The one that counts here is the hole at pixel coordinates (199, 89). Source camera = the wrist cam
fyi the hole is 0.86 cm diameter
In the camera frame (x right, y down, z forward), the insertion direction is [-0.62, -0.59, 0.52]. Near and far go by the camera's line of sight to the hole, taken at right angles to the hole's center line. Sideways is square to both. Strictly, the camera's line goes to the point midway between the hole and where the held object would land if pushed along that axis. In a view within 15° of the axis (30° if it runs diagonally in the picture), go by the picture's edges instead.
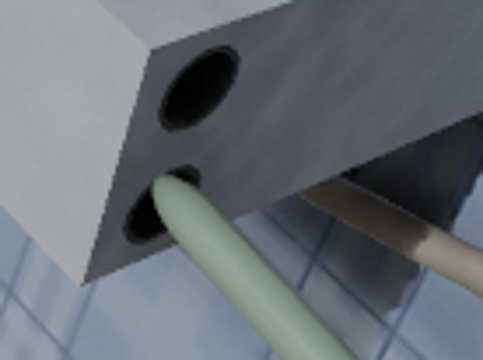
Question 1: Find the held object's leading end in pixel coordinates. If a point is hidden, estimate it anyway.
(157, 178)
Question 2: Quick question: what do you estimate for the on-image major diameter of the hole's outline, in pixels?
89
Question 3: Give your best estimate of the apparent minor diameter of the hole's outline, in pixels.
43
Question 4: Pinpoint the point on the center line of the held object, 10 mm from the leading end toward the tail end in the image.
(220, 249)
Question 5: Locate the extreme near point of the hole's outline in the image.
(183, 72)
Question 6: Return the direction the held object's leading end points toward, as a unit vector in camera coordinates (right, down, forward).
[-0.59, -0.65, 0.48]
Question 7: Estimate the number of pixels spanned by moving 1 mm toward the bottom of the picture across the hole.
10.3
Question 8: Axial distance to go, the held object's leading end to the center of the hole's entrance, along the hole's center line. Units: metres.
0.0015 m
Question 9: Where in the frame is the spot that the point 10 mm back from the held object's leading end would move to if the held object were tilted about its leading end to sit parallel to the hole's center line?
(223, 243)
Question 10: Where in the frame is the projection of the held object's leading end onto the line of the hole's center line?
(209, 98)
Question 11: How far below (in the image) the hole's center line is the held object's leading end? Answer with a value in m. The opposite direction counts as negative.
0.0092
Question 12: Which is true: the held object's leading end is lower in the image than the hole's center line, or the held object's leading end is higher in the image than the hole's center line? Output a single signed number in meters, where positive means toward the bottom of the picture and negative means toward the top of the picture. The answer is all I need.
0.0092
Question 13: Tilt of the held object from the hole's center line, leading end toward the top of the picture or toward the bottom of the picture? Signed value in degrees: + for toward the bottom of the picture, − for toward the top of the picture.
-4
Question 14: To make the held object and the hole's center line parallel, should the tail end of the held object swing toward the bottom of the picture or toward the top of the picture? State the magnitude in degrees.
4° up
